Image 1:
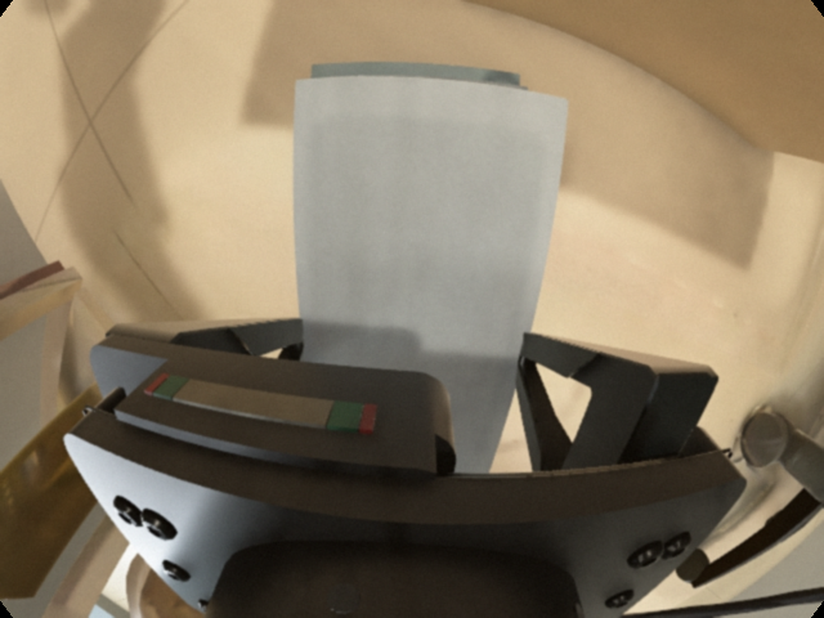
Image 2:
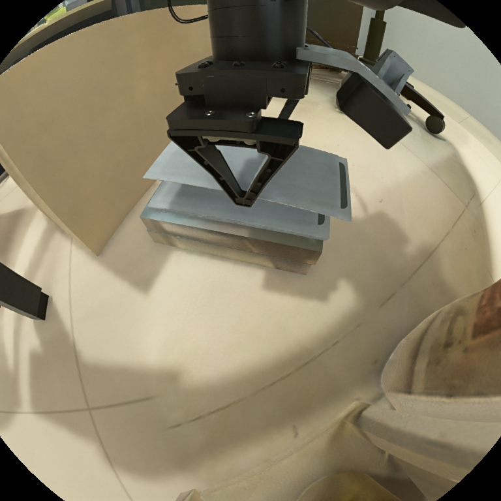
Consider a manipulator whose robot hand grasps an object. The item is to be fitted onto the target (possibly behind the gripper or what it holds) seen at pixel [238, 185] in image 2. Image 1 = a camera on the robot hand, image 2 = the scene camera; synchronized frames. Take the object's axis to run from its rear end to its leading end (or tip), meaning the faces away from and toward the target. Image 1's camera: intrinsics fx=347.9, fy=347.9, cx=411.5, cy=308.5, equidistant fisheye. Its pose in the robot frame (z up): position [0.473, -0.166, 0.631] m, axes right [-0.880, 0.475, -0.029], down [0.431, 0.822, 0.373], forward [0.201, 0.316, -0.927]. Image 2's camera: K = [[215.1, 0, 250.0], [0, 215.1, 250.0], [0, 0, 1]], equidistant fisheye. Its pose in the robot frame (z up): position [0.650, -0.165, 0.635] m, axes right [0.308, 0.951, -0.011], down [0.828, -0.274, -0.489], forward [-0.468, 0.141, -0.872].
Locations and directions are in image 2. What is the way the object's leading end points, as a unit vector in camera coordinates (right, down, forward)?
[-0.05, 0.46, 0.89]

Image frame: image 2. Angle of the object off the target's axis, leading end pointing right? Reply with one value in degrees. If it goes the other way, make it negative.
-3

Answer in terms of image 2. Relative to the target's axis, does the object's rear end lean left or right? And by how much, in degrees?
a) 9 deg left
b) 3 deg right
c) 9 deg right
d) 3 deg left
b

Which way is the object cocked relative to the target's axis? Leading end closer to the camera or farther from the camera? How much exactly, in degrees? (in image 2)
2 deg farther

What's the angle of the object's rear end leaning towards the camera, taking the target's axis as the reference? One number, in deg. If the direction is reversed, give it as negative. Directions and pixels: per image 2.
2

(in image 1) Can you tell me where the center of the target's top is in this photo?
(417,277)

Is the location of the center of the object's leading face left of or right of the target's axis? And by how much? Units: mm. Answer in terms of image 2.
13.6 mm right

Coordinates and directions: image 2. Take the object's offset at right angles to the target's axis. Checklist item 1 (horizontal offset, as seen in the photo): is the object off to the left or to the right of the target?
Right

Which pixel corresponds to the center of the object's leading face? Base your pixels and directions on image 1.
(413,341)

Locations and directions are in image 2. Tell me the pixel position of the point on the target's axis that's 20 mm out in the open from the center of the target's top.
(237,169)

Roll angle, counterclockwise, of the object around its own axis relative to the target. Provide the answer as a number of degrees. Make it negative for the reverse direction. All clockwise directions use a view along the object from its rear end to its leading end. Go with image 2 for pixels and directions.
-1

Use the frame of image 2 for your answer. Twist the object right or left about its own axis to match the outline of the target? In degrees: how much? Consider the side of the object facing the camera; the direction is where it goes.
1 deg right

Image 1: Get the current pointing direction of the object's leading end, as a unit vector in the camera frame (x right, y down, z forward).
[0.05, -0.43, 0.90]

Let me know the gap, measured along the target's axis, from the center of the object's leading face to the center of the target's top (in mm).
32.5

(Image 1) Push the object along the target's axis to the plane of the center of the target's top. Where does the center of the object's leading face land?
(414,308)

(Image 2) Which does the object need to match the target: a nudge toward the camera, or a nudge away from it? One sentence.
It needs a nudge away from the camera.

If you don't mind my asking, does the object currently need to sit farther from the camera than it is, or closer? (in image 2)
farther

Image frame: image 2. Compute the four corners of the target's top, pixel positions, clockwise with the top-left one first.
(180,155), (325,173), (324,235), (146,205)

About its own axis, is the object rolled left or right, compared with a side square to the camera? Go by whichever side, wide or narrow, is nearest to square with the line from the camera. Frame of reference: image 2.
left

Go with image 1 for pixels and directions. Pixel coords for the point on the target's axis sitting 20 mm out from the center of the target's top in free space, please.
(416,292)

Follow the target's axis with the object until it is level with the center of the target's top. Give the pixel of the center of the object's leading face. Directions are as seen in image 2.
(252,187)

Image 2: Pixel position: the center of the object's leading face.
(252,161)

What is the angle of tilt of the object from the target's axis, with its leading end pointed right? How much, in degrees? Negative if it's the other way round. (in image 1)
1
